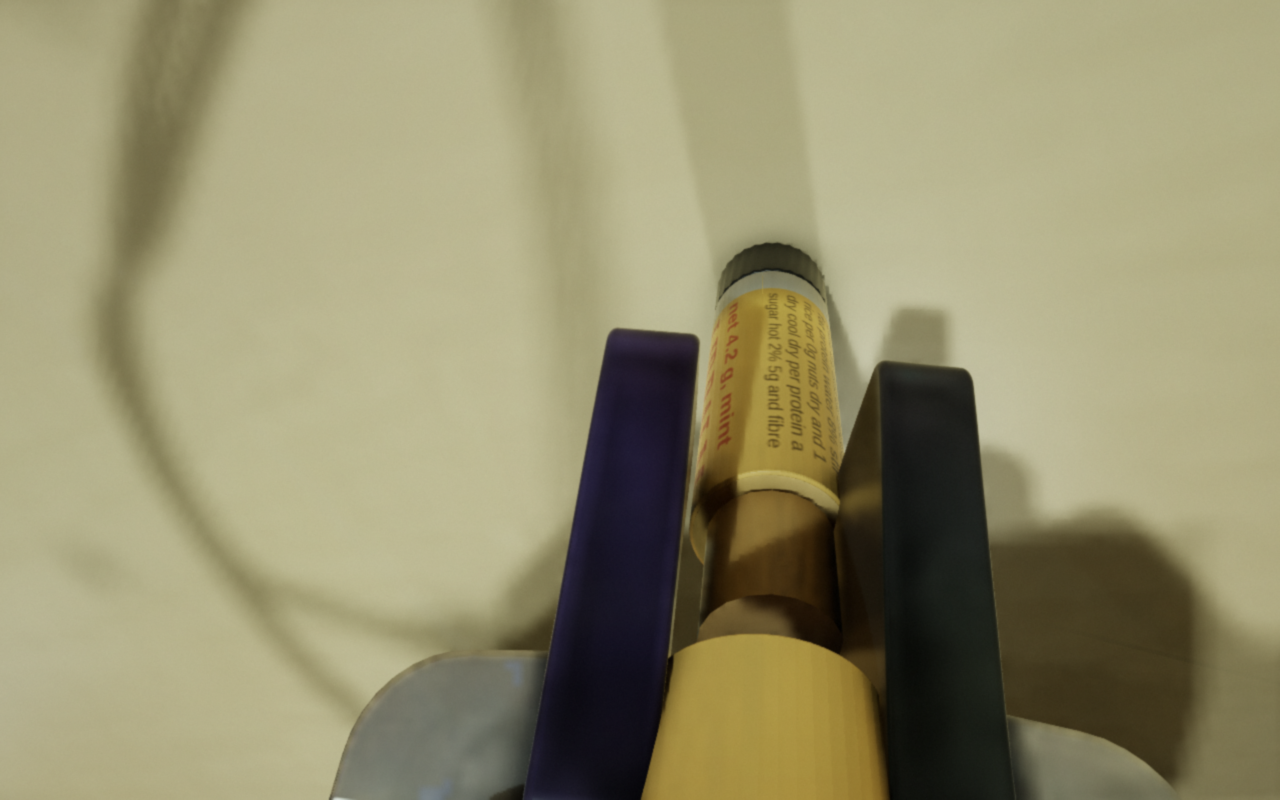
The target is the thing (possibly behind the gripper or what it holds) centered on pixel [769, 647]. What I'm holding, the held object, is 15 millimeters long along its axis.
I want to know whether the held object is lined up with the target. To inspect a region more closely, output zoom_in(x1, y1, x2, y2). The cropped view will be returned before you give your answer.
zoom_in(410, 180, 1030, 800)
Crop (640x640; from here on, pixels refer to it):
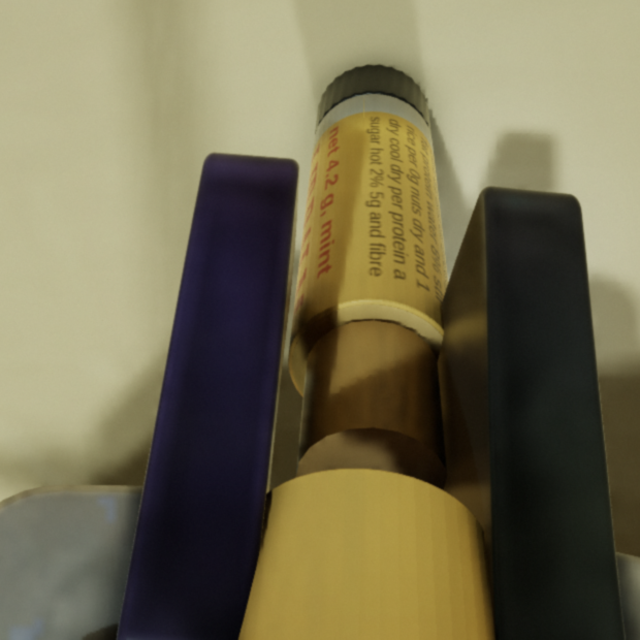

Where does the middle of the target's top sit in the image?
(371, 482)

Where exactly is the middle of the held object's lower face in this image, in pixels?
(363, 544)

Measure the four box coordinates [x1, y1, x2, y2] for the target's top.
[296, 428, 446, 531]

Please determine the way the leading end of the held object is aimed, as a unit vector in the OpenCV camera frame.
[0.13, -0.58, 0.80]

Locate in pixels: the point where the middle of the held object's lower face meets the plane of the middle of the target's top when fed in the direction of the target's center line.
(364, 420)

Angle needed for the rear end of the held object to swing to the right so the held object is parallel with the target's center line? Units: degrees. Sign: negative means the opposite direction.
0

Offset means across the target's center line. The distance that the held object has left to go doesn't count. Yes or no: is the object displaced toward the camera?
Yes

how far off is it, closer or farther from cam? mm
closer, 6 mm
